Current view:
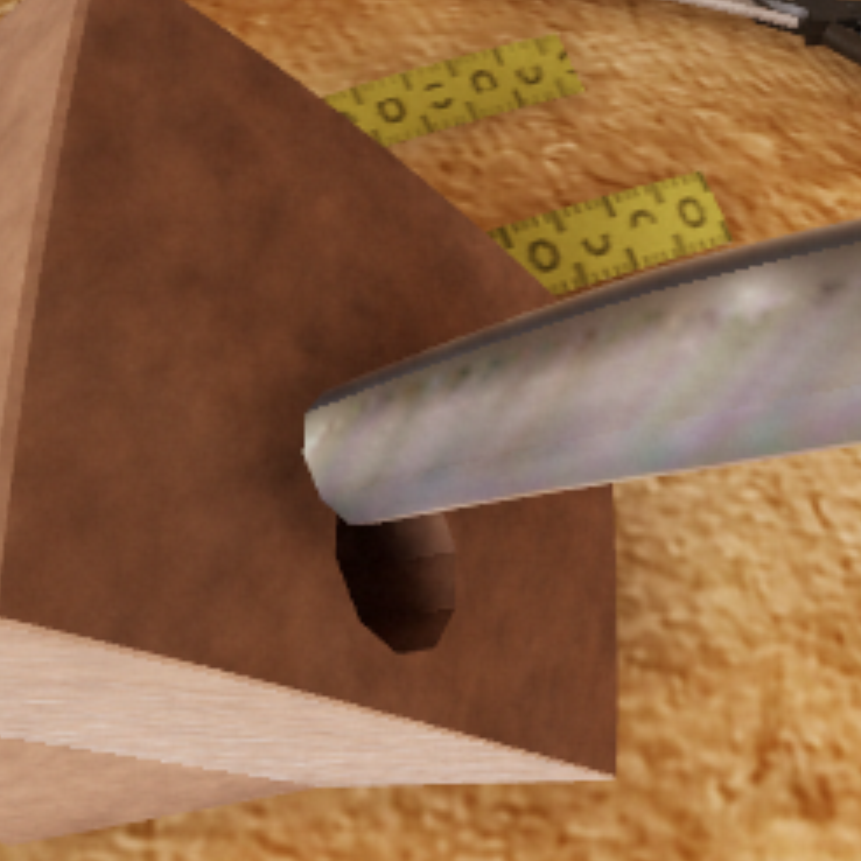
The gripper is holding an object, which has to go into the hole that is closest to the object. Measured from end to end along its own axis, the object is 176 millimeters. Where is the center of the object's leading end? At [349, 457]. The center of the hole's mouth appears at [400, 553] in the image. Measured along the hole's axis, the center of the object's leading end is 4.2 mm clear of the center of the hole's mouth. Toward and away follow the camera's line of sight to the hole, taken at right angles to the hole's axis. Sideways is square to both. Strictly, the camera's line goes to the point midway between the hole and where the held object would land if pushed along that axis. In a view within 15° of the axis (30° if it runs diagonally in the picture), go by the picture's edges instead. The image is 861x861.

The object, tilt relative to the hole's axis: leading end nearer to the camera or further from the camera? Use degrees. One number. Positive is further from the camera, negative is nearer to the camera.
-0.2
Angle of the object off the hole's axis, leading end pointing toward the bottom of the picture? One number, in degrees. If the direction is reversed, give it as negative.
0.5
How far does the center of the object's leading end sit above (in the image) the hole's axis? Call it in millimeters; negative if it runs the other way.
7.8
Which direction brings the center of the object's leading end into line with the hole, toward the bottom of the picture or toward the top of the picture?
Down
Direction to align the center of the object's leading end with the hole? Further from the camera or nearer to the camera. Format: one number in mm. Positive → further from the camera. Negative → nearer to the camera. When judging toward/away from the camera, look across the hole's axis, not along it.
9.4
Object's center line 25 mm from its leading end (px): [689, 368]
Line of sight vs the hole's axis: 55.7°
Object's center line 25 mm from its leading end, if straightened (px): [690, 372]
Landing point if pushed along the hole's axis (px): [304, 470]
